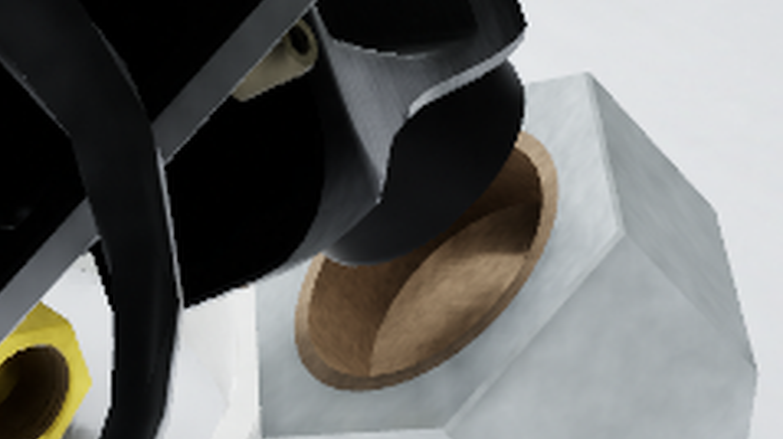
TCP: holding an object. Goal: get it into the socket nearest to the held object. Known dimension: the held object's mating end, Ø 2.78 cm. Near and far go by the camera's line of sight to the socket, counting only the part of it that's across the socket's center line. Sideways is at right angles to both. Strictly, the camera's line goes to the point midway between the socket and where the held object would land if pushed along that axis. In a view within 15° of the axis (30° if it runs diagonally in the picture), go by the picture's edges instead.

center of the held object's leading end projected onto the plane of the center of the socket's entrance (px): (476, 220)
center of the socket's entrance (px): (421, 255)
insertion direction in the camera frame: [0.66, 0.56, 0.50]
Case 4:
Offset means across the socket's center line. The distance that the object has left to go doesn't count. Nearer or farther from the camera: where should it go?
farther
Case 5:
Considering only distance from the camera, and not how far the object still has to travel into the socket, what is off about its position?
It is too close to the camera
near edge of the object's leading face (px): (473, 214)
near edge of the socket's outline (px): (481, 317)
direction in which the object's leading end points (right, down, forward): [0.67, 0.58, 0.47]
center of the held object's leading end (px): (421, 165)
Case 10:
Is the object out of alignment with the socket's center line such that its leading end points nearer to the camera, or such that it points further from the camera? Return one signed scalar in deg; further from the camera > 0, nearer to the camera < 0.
-2
